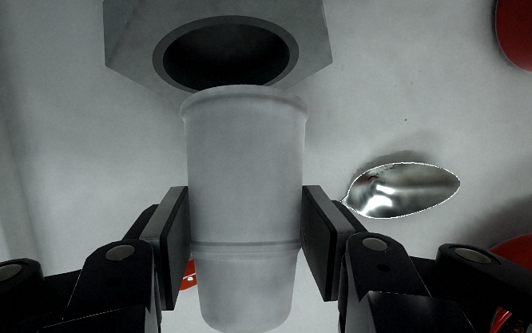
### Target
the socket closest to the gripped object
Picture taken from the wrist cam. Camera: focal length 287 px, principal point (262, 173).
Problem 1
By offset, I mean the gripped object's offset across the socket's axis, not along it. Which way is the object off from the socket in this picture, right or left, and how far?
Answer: Right, 4.3 mm
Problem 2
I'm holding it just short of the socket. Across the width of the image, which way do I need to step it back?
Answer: To the left.
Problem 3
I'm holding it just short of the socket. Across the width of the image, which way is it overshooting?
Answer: To the right.
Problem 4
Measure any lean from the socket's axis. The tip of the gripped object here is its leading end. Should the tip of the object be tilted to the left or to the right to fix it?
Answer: The tip should be tilted to the left.
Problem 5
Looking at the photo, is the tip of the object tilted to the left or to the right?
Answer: To the right.
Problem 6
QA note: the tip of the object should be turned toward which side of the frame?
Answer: Left
